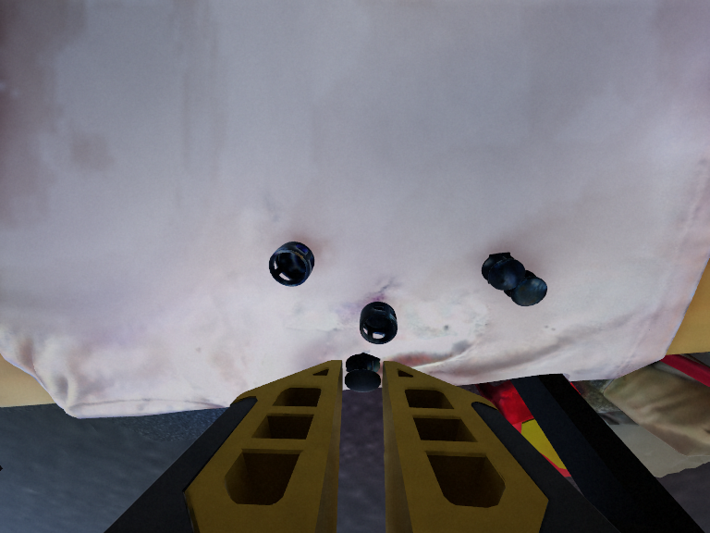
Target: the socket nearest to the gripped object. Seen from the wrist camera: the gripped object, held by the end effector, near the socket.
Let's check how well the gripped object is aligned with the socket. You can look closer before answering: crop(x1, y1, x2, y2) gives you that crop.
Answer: crop(300, 290, 410, 400)
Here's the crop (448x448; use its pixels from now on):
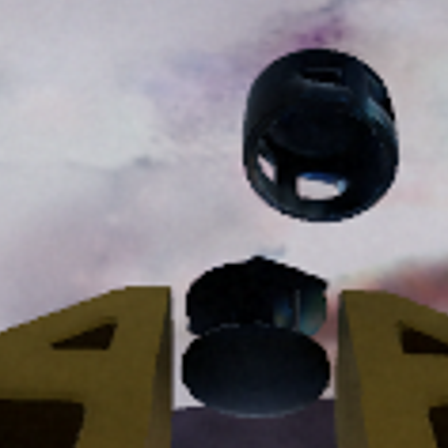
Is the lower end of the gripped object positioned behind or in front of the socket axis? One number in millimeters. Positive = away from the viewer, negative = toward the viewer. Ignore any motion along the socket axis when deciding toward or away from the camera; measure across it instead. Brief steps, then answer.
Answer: Leading end at (255, 301), socket at (320, 164)
Gap along the axis ≈ 14.0 mm
Pushed straight in, it lands at (260, 200)
Its miss has a component of 37.4 px away from the viewer
Scale that way ≈ 7.67 px/mm
Offset = 37.4 / 7.67 = 4.9 mm
Answer: 4.9
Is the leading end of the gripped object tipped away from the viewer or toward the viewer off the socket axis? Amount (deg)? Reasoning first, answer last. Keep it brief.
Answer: Leading end at (255, 301)
10 mm back along its center line: (255, 408)
If it were straight, that would be at (251, 392)
The difference has a component of 18.0 px away from the viewer
At about 8.52 px/mm, that's 18.0 / 8.52 = 2.1 mm
Its tail end leans asin(2.1 / 10) = 12° that way, so its leading end points toward the viewer
Answer: 12° toward
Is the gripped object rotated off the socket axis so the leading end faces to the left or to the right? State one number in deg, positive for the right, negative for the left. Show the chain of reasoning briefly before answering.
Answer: Leading end at (255, 301)
10 mm back along its center line: (255, 408)
If it were straight, that would be at (251, 392)
The difference has a component of 3.3 px to the right
At about 11.96 px/mm, that's 3.3 / 11.96 = 0.3 mm
Its tail end leans asin(0.3 / 10) = 2° that way, so its leading end points to the left
Answer: -2
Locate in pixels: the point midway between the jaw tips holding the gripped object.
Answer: (255, 323)
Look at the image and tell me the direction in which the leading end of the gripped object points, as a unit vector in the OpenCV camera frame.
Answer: [0.03, -0.58, 0.81]
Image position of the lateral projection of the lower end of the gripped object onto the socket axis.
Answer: (324, 262)
